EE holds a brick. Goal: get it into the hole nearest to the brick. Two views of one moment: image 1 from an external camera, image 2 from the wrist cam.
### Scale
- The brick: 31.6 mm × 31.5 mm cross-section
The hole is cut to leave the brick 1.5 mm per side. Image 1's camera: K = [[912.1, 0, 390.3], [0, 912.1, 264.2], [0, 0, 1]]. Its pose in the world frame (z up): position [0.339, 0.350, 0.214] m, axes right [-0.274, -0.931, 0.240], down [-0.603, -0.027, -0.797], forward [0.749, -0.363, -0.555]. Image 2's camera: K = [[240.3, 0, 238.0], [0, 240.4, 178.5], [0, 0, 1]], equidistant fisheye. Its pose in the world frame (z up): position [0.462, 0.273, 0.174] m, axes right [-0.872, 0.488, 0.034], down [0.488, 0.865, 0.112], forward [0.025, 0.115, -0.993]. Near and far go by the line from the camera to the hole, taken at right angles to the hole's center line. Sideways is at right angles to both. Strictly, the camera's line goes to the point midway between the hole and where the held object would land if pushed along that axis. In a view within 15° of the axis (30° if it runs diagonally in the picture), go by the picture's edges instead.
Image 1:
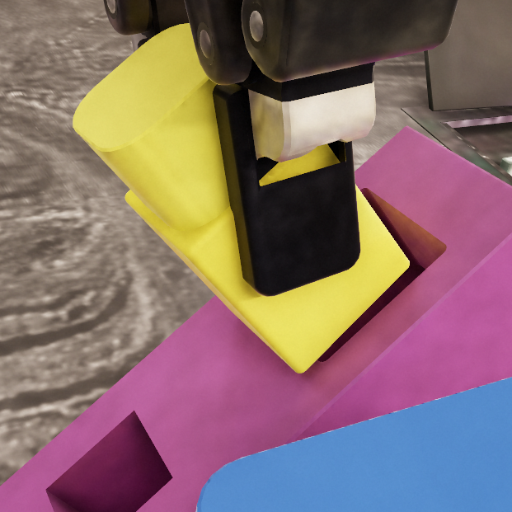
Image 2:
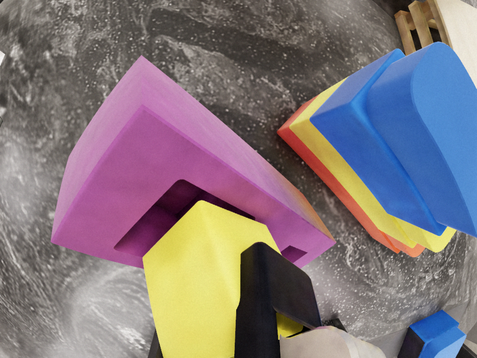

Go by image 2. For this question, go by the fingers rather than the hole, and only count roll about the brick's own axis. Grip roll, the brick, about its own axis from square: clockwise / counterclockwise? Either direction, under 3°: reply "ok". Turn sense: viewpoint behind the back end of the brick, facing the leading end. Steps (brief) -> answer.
Across its leading end, its midline runs from (178, 265) to (238, 214)
Square in the fingers, that would run from (178, 265) to (239, 214)
So it's rolled about 0°
Answer: ok

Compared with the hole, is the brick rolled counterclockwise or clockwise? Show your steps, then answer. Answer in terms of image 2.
Across its leading end, its midline runs from (178, 265) to (238, 214)
Matched to the hole, that would run from (176, 265) to (241, 215)
So it's rolled about 4° counterclockwise
Answer: Counterclockwise

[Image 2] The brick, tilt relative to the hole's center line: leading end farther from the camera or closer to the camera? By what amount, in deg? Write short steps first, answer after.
Leading end at (205, 242)
20 mm back along its center line: (225, 297)
If it were straight, that would be at (225, 297)
The difference has a component of 0.1 px farther from the camera
At about 0.98 px/mm, that's 0.1 / 0.98 = 0.1 mm
Its back end leans asin(0.1 / 20) = 0° that way
Answer: 0°

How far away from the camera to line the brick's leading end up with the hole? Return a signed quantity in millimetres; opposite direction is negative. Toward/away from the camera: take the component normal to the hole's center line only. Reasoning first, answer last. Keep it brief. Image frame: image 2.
Image 2: leading end at (205, 242), hole at (186, 234)
Image 1: leading end at (317, 288), hole at (344, 268)
Let g be the gap along the axis, d the offset away from image 2's camera, and s the offset to the right in image 2
s ≈ 5.2 mm
In image 2 it looks 4.2 mm out along the axis: 0.83 g + 0.55 d - 0.02 s = 4.2
In image 1 it looks -7.1 mm across the axis (right is positive): -0.86 d - 0.52 s = -7.1
Solving: g = 1.8 mm, d = 5.1 mm
Answer: -5.1

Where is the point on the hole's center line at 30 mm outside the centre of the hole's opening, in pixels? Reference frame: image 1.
(270, 172)

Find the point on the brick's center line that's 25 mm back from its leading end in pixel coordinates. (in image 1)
(252, 210)

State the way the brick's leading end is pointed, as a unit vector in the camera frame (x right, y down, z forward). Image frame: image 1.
[0.45, 0.62, 0.65]

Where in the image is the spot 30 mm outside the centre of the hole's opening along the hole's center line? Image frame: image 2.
(215, 325)

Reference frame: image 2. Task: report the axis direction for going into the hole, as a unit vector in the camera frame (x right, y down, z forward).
[-0.35, -0.66, 0.66]

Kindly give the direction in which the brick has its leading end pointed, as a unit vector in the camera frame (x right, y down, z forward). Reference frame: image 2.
[-0.35, -0.66, 0.66]

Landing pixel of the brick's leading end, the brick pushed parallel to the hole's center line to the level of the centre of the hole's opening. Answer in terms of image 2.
(204, 238)

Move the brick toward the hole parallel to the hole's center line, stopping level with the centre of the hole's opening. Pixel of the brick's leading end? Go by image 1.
(321, 293)
